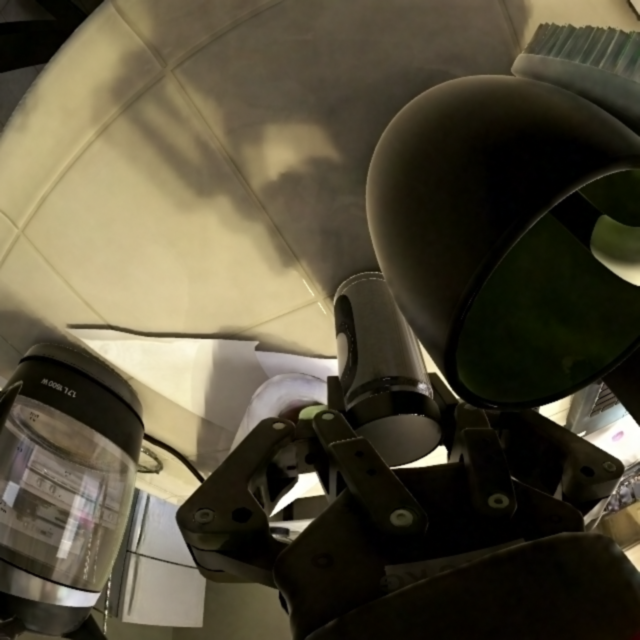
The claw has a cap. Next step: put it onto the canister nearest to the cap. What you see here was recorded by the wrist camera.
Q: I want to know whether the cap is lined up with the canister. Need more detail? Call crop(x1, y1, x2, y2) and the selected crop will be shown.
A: crop(300, 320, 480, 500)
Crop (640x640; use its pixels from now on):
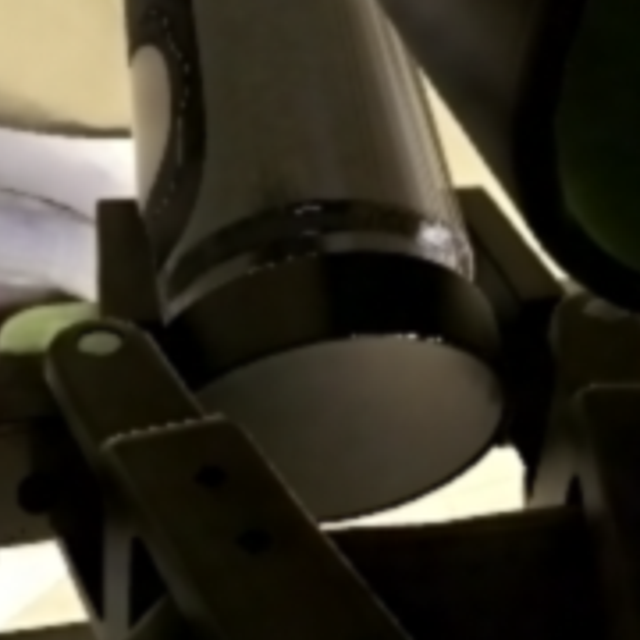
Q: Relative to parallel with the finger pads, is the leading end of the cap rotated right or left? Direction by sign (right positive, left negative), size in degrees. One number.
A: 0
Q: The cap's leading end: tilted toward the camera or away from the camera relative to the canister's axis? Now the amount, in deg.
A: away, 7°
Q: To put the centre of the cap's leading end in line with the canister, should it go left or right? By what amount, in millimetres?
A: right, 0.2 mm
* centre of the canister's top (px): [315, 318]
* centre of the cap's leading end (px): [321, 364]
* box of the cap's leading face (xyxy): [144, 248, 493, 455]
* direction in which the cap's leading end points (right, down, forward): [0.00, -0.60, 0.80]
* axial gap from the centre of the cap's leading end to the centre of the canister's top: 6.9 mm
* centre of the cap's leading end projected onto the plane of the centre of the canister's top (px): [313, 318]
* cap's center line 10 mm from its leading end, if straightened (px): [332, 435]
